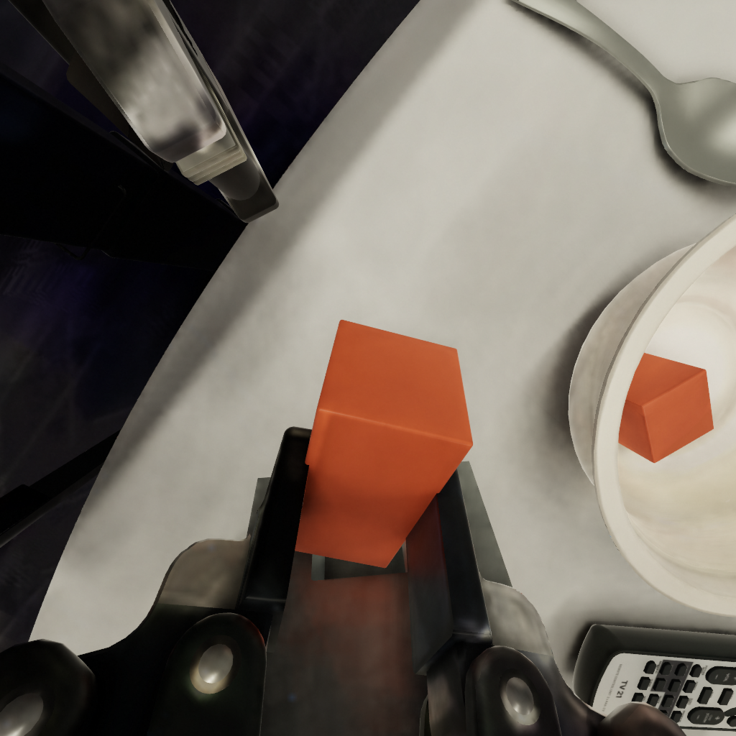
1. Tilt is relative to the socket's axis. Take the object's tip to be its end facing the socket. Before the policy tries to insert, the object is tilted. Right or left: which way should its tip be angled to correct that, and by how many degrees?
Right, 15 degrees
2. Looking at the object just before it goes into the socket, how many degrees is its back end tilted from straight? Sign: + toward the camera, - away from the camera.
+5°
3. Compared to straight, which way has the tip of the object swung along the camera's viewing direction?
Away from the camera
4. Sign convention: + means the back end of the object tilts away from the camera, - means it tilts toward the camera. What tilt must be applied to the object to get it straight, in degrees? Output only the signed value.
+5
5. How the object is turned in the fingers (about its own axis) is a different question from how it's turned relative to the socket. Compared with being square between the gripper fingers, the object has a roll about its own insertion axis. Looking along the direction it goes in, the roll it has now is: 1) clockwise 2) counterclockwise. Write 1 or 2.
1
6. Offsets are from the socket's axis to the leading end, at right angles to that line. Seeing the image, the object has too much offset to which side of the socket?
The left
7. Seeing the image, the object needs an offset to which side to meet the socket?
The right
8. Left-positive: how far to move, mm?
-4.7 mm
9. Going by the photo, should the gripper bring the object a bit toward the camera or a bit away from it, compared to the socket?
A bit toward the camera, 2.1 mm.
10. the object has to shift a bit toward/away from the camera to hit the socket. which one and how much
toward, 2.1 mm
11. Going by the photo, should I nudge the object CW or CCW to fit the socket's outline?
Nudge it 9° CCW.
